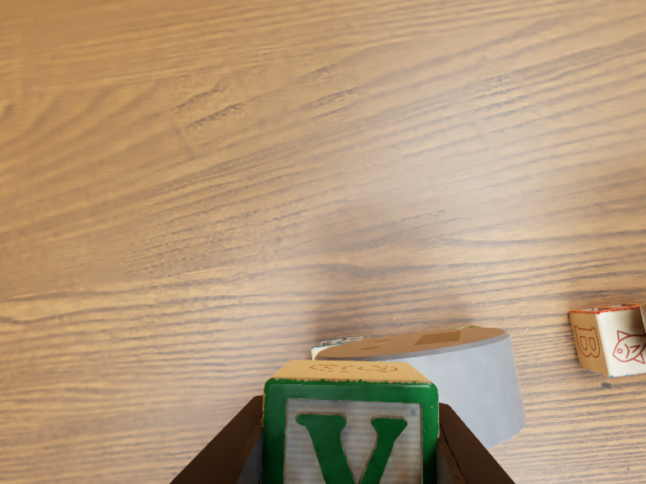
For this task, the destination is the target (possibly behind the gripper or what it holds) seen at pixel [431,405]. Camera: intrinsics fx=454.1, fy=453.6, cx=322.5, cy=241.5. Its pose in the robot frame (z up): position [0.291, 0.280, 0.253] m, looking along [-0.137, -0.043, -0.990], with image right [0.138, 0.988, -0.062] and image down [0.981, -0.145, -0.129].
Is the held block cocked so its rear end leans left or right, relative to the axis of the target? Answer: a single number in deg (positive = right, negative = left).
1
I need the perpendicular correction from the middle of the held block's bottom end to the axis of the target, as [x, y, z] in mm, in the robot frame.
[7.2, 24.8, 0.0]
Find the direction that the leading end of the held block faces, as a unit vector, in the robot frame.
[0.02, -0.02, -1.00]
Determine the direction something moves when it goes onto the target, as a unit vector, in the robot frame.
[0.00, 0.00, -1.00]
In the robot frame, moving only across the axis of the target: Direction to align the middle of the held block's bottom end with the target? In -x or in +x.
+x
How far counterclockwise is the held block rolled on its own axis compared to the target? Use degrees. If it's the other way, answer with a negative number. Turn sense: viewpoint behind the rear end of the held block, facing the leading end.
-9
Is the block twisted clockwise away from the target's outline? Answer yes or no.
Yes
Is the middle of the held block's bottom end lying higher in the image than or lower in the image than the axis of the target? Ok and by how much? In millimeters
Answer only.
4 mm higher
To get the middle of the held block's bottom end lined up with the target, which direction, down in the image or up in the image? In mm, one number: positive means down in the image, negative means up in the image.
4
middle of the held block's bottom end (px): [348, 426]
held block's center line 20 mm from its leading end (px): [349, 454]
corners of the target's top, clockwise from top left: [395, 356], [450, 348], [469, 455], [412, 462]
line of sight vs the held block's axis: 13°
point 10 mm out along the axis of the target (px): [438, 412]
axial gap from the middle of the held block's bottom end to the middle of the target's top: 41 mm
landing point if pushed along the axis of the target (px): [349, 391]
